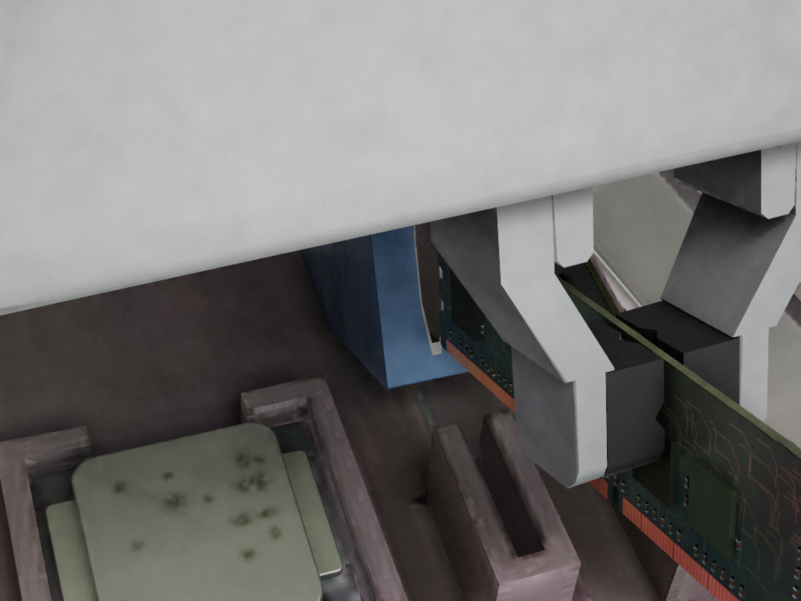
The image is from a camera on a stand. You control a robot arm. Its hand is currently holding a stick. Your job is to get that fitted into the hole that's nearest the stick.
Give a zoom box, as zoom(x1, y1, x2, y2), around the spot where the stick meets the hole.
zoom(301, 100, 801, 600)
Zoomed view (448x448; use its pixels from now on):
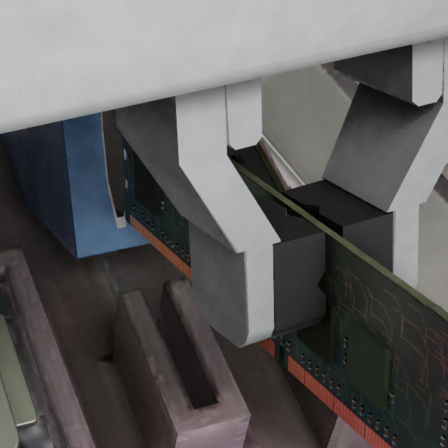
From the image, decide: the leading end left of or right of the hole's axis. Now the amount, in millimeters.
1 mm right
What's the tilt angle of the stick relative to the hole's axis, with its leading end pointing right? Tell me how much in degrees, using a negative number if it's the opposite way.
-7.3
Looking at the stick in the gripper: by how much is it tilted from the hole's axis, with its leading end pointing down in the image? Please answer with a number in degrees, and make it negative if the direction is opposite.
-7.6
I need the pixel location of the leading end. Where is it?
(125,153)
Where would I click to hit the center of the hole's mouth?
(114,146)
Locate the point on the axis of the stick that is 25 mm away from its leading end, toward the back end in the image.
(183,200)
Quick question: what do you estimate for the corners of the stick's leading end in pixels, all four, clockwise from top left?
(120,84), (125,83), (130,218), (125,220)
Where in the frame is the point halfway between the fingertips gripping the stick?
(304,315)
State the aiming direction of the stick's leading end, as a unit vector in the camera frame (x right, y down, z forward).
[-0.42, -0.37, 0.83]
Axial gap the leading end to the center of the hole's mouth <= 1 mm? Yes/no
No
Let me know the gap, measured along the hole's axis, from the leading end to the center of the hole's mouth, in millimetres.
6
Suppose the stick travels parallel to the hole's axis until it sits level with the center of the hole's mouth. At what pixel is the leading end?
(116,146)
